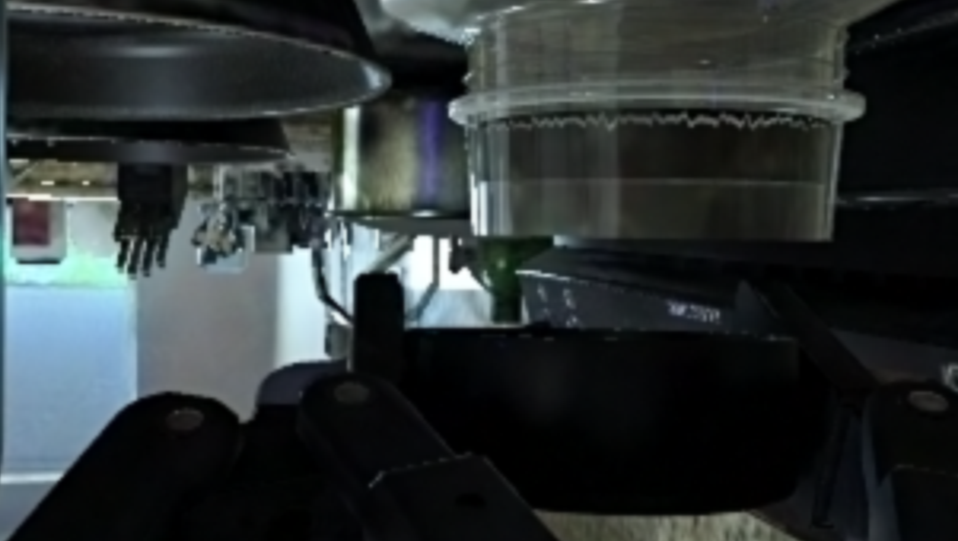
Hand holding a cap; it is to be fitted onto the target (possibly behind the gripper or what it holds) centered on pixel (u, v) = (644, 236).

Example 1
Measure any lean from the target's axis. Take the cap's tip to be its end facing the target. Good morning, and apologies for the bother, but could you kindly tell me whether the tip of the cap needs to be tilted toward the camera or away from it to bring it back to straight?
Toward
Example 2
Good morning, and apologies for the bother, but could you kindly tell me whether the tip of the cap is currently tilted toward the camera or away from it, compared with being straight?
Away
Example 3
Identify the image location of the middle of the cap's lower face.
[590, 332]
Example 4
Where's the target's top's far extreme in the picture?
[640, 235]
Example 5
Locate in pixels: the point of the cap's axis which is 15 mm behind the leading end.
[589, 439]
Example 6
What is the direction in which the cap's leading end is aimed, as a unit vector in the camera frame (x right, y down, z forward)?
[0.02, -1.00, 0.05]
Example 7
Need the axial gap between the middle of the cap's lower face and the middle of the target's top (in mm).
13.8 mm
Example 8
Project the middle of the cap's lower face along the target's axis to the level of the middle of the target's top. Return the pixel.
[592, 235]
